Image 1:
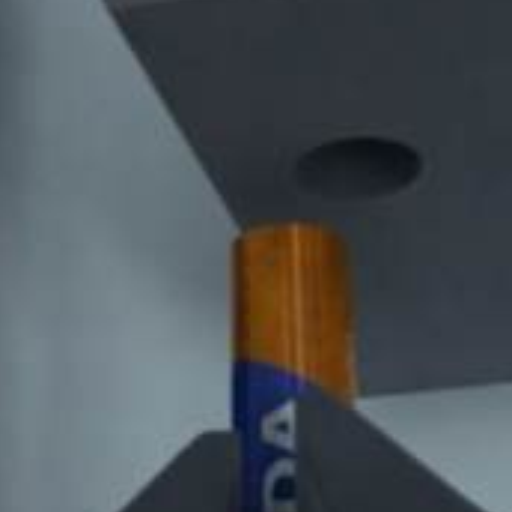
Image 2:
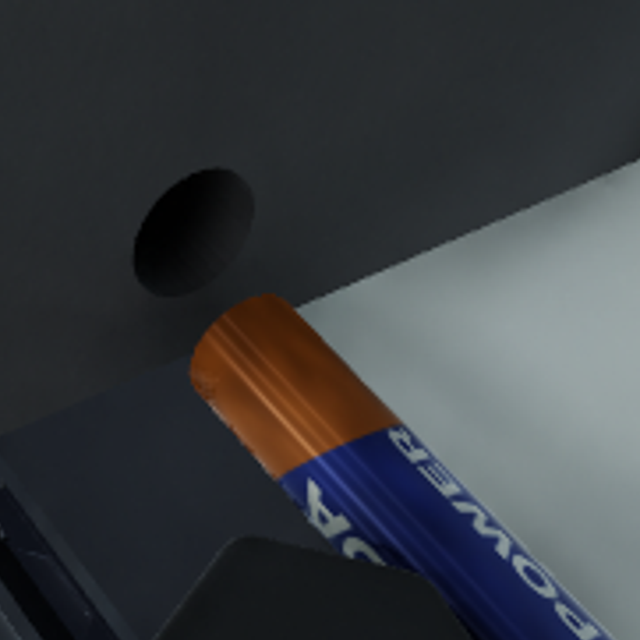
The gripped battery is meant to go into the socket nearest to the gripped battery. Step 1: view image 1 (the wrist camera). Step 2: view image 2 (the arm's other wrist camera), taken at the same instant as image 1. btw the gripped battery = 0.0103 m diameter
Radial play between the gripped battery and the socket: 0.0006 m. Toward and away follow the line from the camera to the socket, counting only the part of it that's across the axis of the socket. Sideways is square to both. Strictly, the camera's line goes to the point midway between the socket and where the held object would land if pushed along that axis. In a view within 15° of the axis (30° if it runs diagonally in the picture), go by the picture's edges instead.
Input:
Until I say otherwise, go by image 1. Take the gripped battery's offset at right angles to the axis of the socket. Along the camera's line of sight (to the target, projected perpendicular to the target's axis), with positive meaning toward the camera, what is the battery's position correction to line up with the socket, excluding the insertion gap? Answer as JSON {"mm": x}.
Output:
{"mm": 2}
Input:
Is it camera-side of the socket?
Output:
No.
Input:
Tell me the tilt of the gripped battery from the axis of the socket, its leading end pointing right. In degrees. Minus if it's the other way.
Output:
1
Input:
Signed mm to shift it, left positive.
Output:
-6 mm
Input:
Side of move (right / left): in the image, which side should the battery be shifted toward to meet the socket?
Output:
Right
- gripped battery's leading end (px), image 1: (288, 234)
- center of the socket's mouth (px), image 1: (357, 169)
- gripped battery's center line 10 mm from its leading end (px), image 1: (291, 343)
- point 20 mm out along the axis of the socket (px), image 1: (373, 389)
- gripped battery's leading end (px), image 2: (231, 335)
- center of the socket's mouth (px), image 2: (195, 235)
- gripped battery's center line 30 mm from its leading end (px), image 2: (474, 599)
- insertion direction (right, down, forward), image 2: [-0.61, -0.71, 0.36]
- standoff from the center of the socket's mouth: 5 mm
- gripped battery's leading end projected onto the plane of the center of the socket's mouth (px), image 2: (196, 298)
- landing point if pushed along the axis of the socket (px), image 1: (285, 182)
